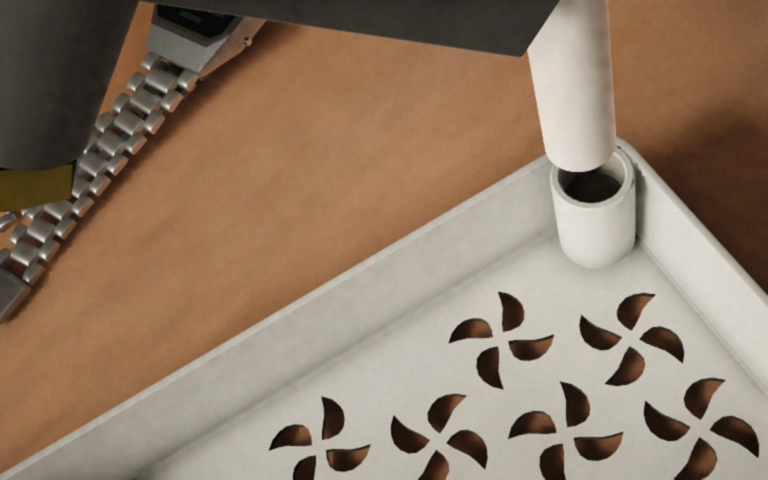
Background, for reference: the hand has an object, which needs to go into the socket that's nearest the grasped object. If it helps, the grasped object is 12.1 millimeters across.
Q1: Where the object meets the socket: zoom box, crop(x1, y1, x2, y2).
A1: crop(408, 0, 768, 360)
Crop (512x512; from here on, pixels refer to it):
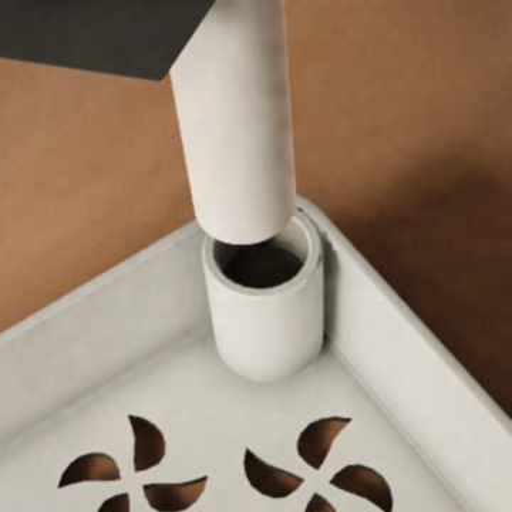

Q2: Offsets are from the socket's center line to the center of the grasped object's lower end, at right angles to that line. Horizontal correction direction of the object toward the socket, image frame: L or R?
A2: R

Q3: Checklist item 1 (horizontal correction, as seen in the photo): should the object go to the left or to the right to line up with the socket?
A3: Right

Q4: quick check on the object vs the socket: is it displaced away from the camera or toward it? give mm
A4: toward the camera, 5.5 mm

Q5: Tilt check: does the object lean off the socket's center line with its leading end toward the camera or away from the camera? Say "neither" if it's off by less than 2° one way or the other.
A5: neither
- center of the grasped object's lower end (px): (245, 204)
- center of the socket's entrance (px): (261, 248)
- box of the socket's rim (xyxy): [215, 211, 308, 286]
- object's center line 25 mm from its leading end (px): (228, 67)
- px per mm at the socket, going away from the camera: 6.1
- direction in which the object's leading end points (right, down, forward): [0.25, 0.49, 0.83]
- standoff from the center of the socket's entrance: 18.6 mm
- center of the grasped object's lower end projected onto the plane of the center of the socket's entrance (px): (252, 283)
